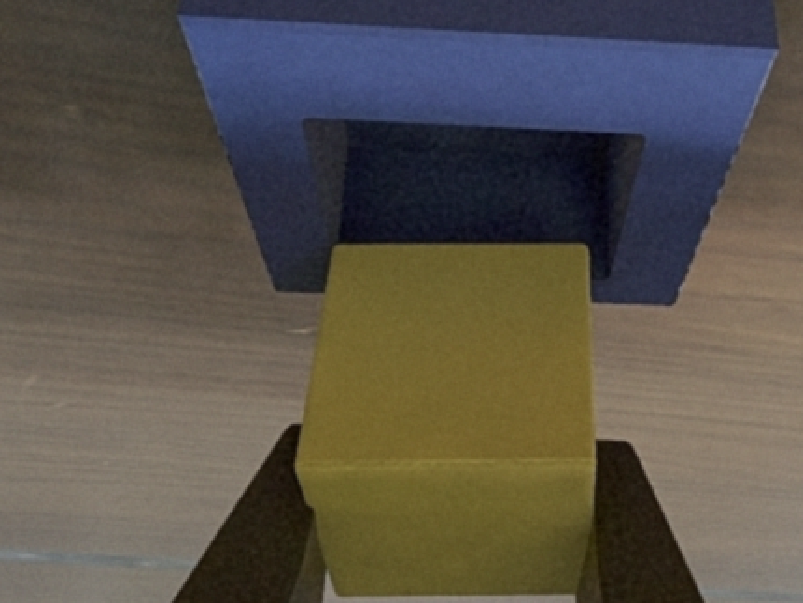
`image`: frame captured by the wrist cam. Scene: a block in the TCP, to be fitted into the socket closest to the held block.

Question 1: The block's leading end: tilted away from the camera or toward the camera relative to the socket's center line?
Away
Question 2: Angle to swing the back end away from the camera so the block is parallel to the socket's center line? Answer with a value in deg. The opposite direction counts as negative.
+14
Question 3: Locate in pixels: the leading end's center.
[467, 319]
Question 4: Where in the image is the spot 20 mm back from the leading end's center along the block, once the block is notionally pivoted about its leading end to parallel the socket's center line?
[457, 512]
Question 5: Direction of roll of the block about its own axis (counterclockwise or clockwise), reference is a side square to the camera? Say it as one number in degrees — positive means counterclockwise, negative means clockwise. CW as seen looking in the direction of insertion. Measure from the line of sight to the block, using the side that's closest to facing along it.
+5
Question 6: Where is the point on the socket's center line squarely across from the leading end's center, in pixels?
[472, 242]
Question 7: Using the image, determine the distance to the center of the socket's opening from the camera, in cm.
10.3 cm
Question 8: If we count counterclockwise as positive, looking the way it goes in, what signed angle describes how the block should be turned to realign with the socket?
-4°
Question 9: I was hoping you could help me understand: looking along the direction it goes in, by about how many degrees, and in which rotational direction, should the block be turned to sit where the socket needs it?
4° clockwise
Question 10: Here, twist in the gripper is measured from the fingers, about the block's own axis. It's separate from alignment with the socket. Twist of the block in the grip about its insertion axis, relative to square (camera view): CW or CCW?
CCW
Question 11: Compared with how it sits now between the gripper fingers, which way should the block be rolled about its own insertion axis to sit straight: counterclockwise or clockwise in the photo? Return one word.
clockwise
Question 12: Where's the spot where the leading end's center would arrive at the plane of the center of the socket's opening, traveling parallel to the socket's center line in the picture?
[469, 289]
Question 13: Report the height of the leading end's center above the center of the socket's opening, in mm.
3 mm
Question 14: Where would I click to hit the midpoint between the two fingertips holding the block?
[479, 444]
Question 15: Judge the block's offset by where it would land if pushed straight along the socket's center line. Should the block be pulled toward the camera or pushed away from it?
pulled
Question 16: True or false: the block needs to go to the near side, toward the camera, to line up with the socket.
True
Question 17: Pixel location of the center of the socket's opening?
[474, 209]
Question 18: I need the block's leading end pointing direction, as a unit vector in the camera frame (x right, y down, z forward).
[-0.02, -0.73, 0.69]
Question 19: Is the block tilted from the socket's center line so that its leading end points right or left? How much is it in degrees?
0 degrees
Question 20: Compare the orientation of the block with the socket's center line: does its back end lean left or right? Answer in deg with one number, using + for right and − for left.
0
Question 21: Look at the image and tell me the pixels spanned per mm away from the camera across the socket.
5.3
